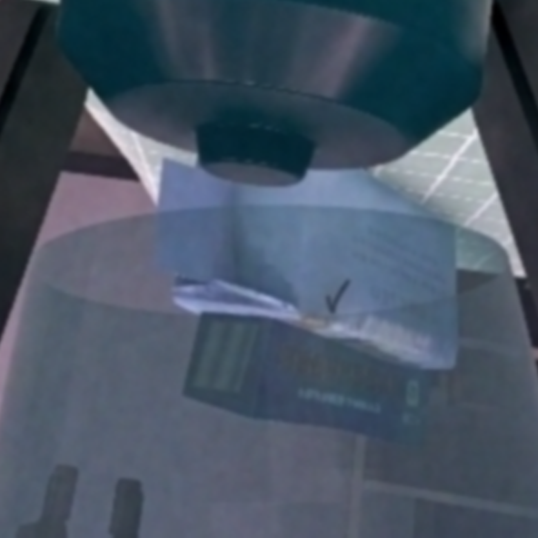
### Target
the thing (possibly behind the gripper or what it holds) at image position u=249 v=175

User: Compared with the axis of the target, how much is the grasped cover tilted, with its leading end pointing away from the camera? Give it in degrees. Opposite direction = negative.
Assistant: 5
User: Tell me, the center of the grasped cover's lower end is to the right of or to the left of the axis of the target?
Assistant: Right
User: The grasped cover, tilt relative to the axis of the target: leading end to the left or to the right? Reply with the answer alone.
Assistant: Left
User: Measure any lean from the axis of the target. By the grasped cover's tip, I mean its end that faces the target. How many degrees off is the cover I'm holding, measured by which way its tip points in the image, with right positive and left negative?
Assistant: -9°
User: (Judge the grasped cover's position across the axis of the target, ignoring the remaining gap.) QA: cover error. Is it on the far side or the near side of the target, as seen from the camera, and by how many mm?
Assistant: Far side, 9.4 mm
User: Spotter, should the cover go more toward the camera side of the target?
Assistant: Yes
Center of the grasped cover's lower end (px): (267, 271)
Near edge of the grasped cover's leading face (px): (276, 204)
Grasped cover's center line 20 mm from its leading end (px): (272, 497)
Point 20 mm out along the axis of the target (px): (217, 401)
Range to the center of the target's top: 10.8 cm
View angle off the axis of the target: 78°
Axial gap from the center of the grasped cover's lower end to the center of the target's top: 7.2 mm
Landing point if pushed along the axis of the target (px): (277, 199)
